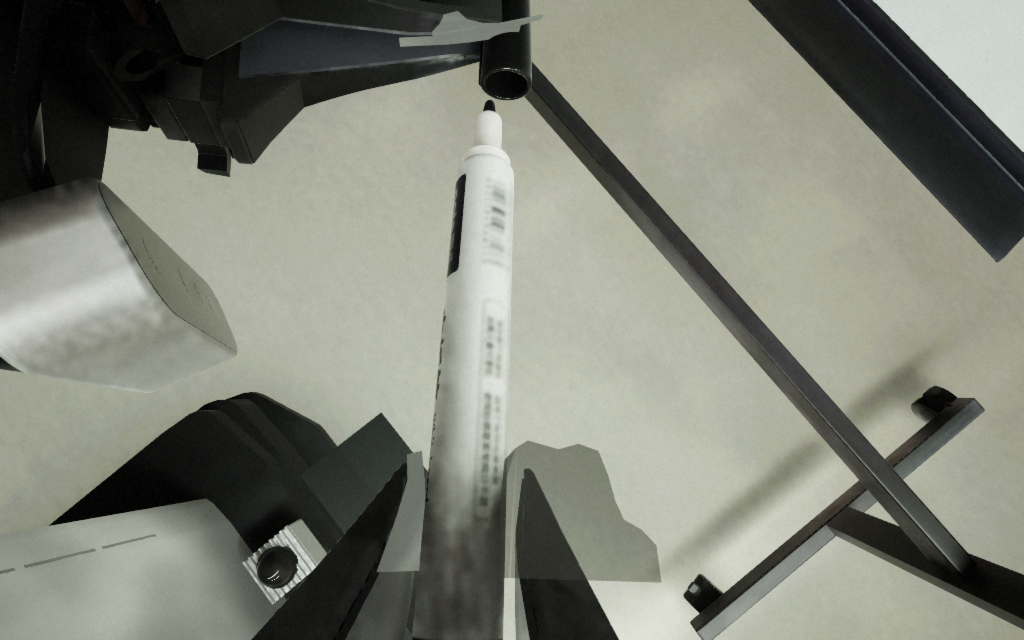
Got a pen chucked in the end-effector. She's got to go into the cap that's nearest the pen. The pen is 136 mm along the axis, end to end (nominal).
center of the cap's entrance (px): (506, 85)
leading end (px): (490, 101)
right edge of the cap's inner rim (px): (527, 86)
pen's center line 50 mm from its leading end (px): (481, 248)
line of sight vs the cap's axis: 55 deg
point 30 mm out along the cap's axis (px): (503, 186)
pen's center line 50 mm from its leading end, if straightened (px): (484, 271)
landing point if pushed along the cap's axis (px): (490, 93)
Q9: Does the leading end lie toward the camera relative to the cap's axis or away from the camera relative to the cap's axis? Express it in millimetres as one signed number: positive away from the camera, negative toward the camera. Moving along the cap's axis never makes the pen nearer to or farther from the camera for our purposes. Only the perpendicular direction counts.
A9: 4.1
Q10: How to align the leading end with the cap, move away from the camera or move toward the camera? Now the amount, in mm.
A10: toward, 4.1 mm
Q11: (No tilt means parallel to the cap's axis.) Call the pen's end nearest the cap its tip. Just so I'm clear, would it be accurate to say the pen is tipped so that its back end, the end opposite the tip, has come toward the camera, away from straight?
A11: Yes
